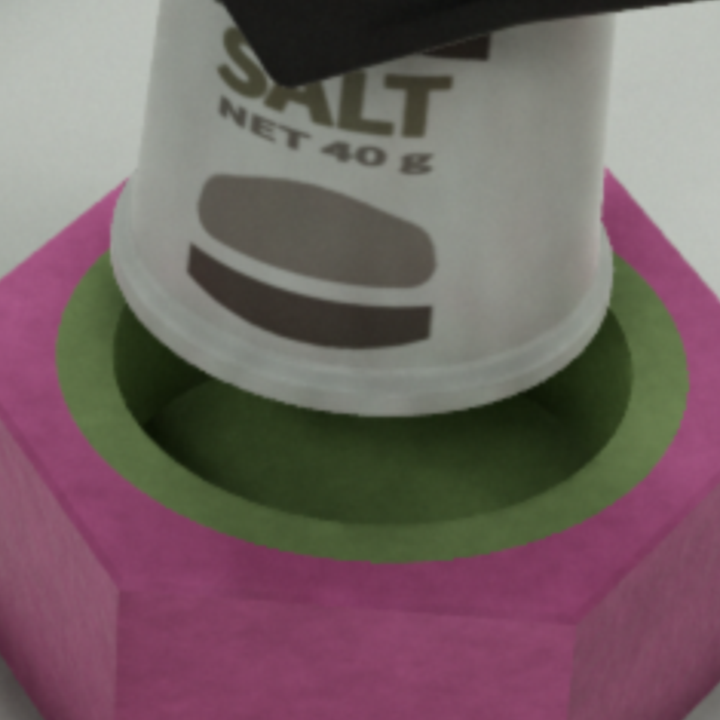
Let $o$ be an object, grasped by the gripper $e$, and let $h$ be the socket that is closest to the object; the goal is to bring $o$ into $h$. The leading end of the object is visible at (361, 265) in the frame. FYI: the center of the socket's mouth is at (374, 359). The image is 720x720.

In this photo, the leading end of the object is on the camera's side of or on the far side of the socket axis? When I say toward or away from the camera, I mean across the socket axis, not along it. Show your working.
Bottom at (361, 265), socket at (374, 359)
Gap along the axis ≈ 4.1 mm
Pushed straight in, it lands at (359, 301)
Its miss has a component of 57.0 px away from the camera
Scale that way ≈ 6.73 px/mm
Offset = 57.0 / 6.73 = 8.5 mm
Final answer: far side

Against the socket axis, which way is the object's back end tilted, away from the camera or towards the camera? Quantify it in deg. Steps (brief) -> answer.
If it were straight, the object would be seen about 53° from end-on
It's seen about 54° from end-on
Its back end leans 54 - 53 = 1° away from the camera, so its bottom points towards the camera
Final answer: away, 1°
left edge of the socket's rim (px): (113, 342)
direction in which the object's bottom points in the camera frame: [-0.14, 0.79, 0.60]
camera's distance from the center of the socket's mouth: 52.0 cm
